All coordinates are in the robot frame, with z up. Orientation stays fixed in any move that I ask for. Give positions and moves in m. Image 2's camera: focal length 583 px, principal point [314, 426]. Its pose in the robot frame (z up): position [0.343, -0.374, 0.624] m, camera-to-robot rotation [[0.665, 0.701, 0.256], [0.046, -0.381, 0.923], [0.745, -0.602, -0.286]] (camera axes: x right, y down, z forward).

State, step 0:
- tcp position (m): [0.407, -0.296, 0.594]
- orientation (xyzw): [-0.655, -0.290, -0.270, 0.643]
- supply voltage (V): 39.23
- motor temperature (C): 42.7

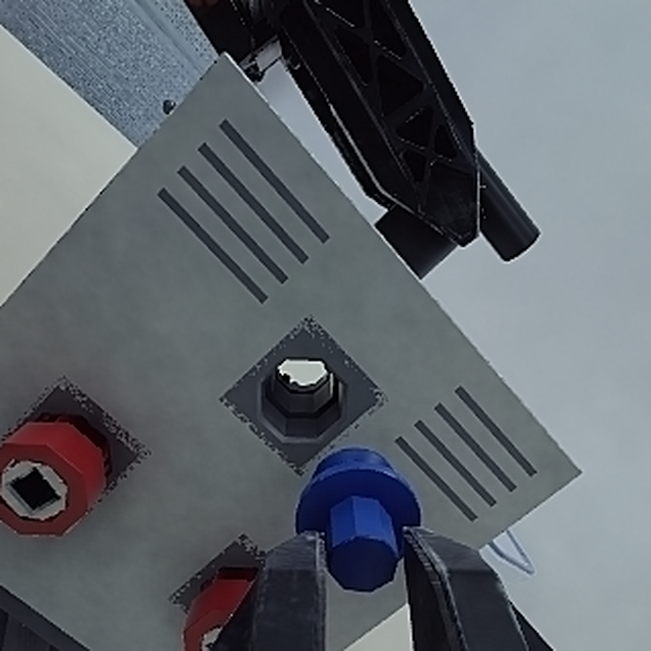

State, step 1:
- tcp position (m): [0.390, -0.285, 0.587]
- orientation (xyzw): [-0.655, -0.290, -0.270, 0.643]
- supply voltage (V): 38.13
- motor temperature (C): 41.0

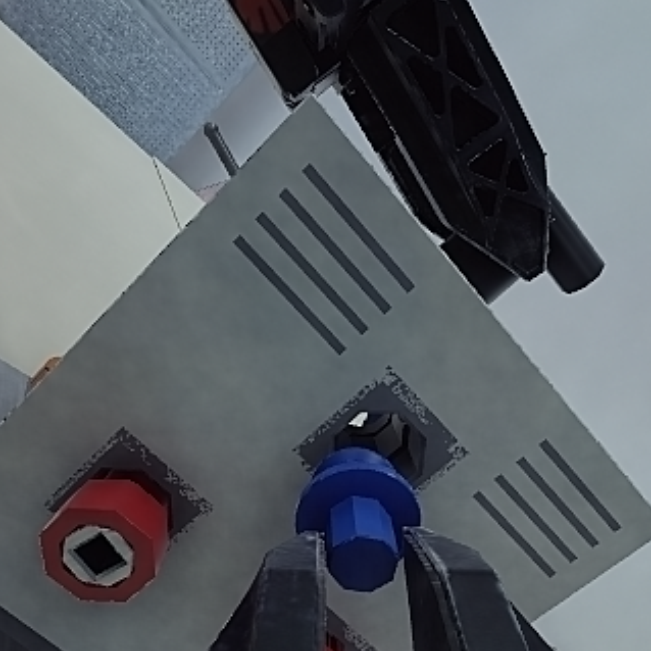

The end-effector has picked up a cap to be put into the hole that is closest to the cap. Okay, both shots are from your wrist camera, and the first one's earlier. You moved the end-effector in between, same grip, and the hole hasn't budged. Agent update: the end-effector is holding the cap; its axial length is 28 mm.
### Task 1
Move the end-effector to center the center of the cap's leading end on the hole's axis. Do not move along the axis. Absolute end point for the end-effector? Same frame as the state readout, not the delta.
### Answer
[0.391, -0.285, 0.593]
